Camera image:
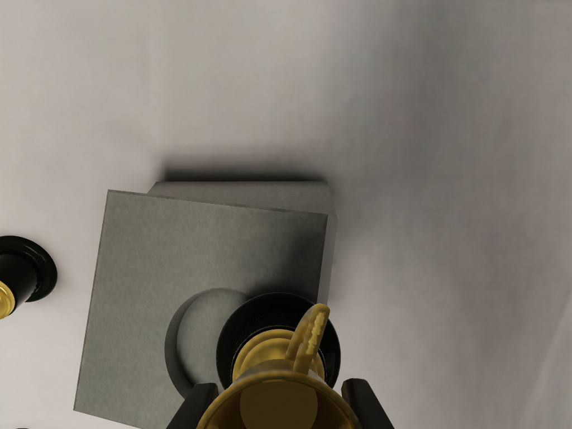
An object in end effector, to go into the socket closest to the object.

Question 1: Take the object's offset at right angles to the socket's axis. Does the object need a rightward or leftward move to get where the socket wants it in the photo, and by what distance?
Leftward, 26.8 mm
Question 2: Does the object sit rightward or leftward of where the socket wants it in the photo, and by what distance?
Rightward, 26.8 mm
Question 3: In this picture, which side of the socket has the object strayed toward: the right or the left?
It has strayed toward the right.
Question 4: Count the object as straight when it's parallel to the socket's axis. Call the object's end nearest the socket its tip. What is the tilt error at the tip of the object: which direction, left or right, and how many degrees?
Left, 15°
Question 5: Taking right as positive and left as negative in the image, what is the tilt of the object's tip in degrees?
-15°
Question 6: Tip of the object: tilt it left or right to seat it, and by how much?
Right by 15°
